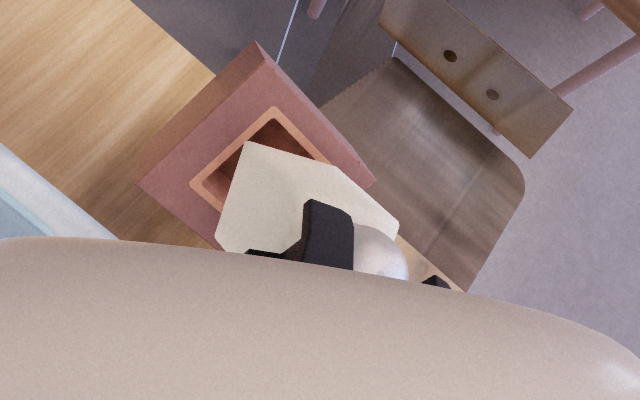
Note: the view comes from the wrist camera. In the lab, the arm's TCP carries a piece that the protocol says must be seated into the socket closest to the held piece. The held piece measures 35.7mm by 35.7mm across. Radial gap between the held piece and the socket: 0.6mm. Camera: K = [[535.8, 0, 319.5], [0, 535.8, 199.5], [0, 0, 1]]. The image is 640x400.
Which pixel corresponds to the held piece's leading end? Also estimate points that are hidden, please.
(275, 200)
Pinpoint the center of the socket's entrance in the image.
(270, 183)
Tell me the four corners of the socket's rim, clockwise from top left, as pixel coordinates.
(199, 184), (273, 116), (337, 182), (268, 243)
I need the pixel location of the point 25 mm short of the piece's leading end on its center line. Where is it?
(298, 223)
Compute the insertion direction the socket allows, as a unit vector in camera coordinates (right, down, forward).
[-0.20, -0.43, 0.88]
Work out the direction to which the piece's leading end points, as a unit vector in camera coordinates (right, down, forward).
[-0.35, -0.28, 0.89]
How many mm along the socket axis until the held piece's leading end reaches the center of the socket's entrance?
14.7 mm
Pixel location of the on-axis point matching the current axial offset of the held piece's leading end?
(275, 200)
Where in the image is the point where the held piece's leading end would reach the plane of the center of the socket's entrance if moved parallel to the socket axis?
(271, 183)
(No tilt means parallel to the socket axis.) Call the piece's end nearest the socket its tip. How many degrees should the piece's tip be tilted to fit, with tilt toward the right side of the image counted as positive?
11°
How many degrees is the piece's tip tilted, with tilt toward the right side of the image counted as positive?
-11°
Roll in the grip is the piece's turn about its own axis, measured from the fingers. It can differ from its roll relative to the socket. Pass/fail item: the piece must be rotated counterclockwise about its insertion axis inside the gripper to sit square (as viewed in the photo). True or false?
False
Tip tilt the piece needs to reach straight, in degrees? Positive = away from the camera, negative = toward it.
-6°
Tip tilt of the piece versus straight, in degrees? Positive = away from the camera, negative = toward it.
+6°
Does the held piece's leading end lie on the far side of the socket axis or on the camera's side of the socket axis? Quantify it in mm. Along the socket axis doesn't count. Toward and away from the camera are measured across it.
Far side, 0.2 mm
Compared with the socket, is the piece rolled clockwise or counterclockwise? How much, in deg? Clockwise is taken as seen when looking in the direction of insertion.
Counterclockwise, 27°
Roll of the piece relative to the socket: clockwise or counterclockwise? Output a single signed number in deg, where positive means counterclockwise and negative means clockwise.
+27
